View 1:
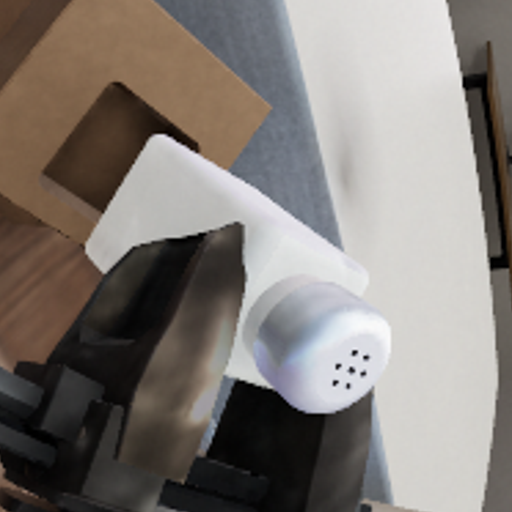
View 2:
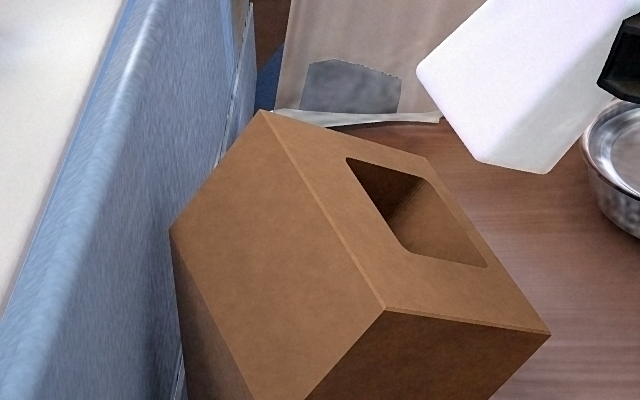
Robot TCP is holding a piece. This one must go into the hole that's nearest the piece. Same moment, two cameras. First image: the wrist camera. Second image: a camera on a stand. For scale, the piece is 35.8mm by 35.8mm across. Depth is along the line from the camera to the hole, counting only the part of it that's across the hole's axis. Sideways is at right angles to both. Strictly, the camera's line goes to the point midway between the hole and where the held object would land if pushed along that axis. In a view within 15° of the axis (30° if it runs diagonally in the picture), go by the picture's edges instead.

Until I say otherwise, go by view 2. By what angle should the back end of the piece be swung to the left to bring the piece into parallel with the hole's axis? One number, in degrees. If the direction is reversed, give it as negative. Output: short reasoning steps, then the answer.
Leading end at (477, 126)
30 mm back along its center line: (552, 48)
If it were straight, that would be at (548, 43)
The difference has a component of 6.0 px to the right
At about 3.76 px/mm, that's 6.0 / 3.76 = 1.6 mm
Its back end leans asin(1.6 / 30) = 3° that way, so its leading end points to the left
So: 3
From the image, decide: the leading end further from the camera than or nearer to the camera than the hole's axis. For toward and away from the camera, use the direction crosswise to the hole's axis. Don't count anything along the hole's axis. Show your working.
View 2: leading end at (477, 126), hole at (417, 212)
View 1: leading end at (171, 218), hole at (122, 165)
Let g be the gap along the axis, d the offset away from view 2's camera, and s the offset to the right in view 2
s ≈ -3.1 mm
In view 2 it looks 29.1 mm out along the axis: 0.93 g + 0.37 d = 29.1
In view 1 it looks 2.5 mm across the axis (down is positive): 0.76 d + 0.65 s = 2.5
Solving: g = 28.9 mm, d = 5.9 mm
So: further
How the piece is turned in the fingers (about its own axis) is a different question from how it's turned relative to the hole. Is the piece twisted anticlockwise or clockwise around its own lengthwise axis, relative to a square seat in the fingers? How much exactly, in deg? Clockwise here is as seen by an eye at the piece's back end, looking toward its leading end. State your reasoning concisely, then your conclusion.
Across its leading end, its midline runs from (445, 82) to (511, 172)
Square in the fingers, that would run from (450, 83) to (507, 171)
So it's rolled about 7° anticlockwise
So: 7° anticlockwise
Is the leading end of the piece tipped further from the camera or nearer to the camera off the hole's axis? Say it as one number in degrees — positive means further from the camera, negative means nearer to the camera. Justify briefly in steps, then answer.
If it were straight, the piece would be seen about 73° from end-on
It's seen about 71° from end-on
Its back end leans 73 - 71 = 2° nearer to the camera, so its leading end points further from the camera
So: 2
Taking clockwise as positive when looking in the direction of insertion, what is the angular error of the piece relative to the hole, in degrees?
-6°
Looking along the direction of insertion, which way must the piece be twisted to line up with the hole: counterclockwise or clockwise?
clockwise
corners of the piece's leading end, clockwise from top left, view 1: (152, 129), (254, 190), (188, 297), (79, 247)
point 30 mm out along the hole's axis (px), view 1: (163, 199)
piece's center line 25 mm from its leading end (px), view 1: (212, 255)
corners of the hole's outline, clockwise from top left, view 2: (341, 155), (427, 179), (492, 269), (405, 252)
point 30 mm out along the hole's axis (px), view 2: (484, 135)
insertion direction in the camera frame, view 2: [-0.58, 0.71, 0.41]
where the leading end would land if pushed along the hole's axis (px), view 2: (414, 199)
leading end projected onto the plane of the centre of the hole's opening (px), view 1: (131, 183)
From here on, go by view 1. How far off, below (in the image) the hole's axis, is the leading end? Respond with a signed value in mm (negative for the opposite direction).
6.2
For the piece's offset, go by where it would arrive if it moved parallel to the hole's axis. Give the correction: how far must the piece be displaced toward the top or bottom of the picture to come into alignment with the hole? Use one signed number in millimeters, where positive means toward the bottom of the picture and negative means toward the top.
-6.2 mm
